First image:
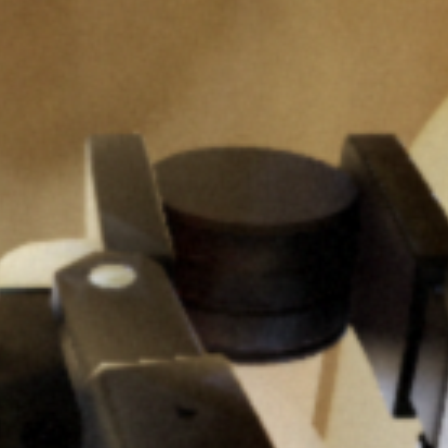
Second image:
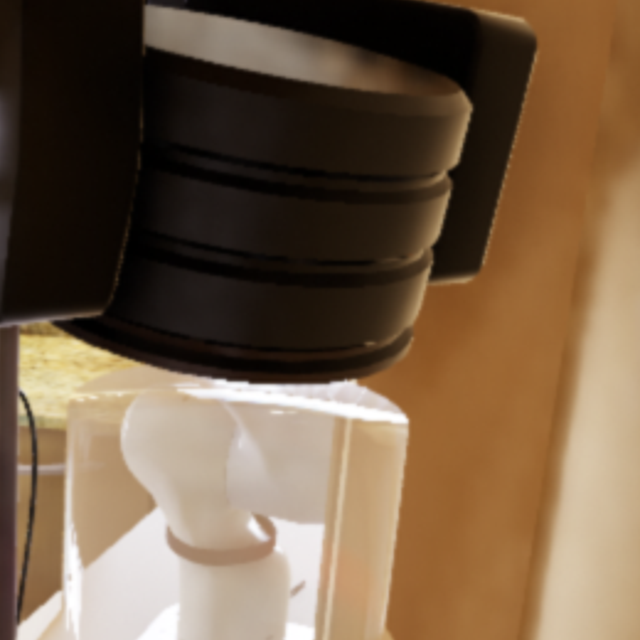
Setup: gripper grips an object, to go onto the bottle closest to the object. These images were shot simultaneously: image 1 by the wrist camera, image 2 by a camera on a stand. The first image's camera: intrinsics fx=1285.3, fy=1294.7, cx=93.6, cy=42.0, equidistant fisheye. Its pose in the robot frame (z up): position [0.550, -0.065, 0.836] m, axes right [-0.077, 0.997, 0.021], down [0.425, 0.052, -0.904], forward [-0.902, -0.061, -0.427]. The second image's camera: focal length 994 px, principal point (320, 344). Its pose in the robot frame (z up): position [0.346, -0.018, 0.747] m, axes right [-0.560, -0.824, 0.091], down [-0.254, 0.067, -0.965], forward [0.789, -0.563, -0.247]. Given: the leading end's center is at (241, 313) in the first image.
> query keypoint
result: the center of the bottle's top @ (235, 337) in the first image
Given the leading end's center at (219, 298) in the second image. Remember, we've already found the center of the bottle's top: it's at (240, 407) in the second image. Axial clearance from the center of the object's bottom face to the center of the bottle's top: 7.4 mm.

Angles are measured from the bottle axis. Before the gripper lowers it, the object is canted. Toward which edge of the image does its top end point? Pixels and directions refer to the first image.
Left

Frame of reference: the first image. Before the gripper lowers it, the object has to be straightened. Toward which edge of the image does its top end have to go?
Right

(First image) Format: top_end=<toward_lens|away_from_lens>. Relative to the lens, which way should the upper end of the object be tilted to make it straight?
top_end=toward_lens

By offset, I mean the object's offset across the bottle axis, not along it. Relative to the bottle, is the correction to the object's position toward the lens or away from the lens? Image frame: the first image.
Away from the lens

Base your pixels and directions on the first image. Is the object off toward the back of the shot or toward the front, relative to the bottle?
Toward the front
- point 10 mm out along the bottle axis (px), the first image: (241, 279)
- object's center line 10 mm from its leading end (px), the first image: (246, 245)
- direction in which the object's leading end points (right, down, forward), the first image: [-0.02, 0.97, 0.26]
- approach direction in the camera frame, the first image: [-0.02, 0.90, 0.43]
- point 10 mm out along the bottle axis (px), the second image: (250, 275)
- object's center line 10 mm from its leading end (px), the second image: (241, 169)
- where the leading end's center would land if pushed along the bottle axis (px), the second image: (212, 391)
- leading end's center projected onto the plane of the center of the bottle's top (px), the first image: (236, 355)

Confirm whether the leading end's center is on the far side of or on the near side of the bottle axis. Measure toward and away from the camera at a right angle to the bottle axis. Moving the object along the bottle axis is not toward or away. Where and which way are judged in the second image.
far side

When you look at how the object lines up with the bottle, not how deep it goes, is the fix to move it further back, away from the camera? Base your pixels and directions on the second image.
No

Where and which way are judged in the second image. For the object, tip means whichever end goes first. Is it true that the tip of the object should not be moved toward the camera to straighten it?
No
